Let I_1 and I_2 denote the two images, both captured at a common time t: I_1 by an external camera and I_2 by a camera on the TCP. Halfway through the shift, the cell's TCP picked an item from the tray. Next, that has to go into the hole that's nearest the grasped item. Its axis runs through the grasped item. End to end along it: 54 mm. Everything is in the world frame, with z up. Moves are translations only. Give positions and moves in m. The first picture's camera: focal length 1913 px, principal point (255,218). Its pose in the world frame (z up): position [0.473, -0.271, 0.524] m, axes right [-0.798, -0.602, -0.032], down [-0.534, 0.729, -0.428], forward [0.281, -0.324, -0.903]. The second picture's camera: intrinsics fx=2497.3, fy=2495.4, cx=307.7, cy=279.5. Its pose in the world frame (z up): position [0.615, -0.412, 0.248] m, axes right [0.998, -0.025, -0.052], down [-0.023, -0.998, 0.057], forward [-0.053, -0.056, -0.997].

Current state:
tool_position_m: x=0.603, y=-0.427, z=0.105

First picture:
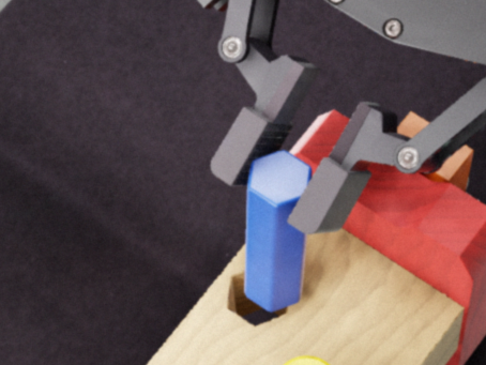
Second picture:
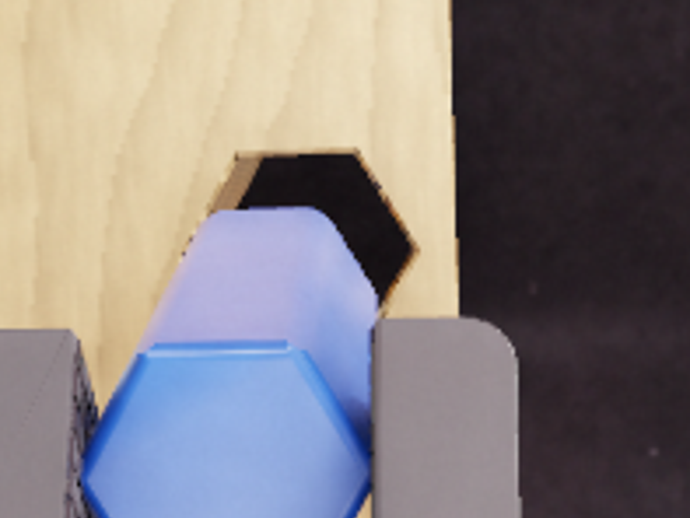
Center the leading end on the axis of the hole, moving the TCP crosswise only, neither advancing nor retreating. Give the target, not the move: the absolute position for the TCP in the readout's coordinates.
x=0.605, y=-0.423, z=0.105
